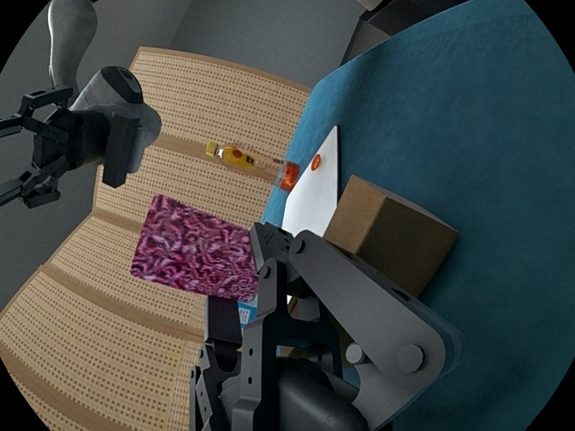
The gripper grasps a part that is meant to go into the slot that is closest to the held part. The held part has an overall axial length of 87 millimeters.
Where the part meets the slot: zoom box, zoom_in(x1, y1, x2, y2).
zoom_in(70, 101, 400, 431)
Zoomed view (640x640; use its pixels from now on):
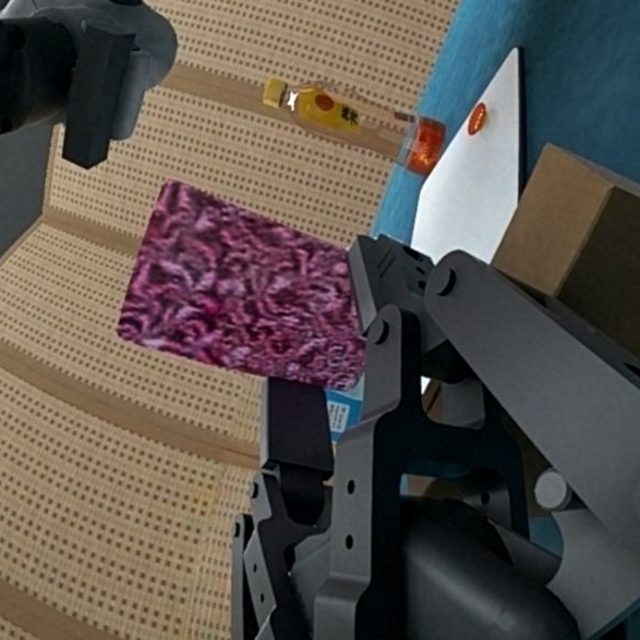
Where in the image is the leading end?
x=389, y=340
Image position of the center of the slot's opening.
x=453, y=361
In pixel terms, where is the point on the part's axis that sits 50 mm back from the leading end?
x=254, y=304
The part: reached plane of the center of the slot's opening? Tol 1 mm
no
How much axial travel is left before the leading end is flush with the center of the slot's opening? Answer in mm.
14 mm
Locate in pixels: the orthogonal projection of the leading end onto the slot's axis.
x=408, y=351
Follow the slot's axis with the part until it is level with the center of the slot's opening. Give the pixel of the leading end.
x=427, y=349
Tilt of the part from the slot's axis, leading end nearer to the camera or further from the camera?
further
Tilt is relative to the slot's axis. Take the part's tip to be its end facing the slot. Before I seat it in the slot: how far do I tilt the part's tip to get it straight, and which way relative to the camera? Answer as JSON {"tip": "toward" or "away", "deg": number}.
{"tip": "toward", "deg": 23}
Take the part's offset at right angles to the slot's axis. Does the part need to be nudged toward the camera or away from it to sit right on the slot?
Toward it
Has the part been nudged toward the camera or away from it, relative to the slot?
Away from it
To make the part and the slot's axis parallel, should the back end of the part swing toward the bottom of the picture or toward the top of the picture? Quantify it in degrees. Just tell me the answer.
up, 1°
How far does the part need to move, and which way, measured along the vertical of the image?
2 mm toward the bottom
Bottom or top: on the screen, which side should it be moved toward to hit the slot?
bottom
